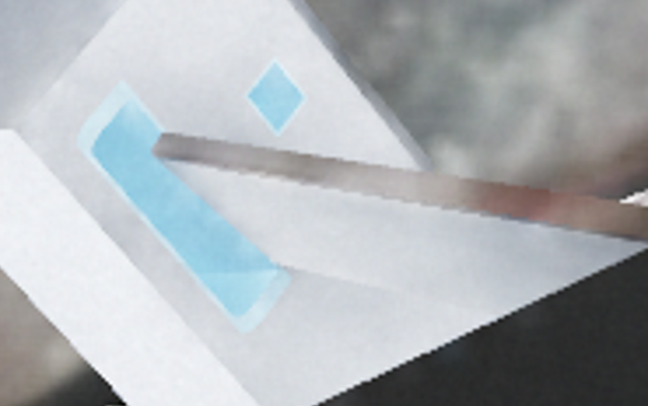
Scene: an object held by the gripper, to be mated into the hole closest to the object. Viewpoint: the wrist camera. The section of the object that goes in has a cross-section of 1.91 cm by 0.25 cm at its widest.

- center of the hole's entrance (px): [185, 211]
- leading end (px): [215, 199]
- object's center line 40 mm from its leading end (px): [495, 258]
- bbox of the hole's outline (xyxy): [86, 96, 278, 323]
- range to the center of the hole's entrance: 20.5 cm
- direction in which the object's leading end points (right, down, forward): [-0.59, -0.08, 0.80]
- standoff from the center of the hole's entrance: 7 mm
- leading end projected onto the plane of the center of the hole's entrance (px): [171, 203]

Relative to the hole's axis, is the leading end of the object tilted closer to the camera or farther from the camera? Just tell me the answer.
farther

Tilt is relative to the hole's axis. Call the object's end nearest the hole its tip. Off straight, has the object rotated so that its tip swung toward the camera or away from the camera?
Away from the camera

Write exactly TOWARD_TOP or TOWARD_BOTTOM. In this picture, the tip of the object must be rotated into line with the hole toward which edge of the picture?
TOWARD_BOTTOM

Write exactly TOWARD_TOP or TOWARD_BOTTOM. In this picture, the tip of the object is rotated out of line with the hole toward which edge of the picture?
TOWARD_TOP

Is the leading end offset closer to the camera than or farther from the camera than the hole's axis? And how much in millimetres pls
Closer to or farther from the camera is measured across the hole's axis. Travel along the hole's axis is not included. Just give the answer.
closer, 2 mm

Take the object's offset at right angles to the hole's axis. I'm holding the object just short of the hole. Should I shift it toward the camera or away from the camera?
I should shift it away from the camera.

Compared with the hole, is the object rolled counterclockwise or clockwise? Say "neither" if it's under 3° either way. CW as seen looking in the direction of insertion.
counterclockwise

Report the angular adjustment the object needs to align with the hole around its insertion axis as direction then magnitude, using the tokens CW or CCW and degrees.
CW 11
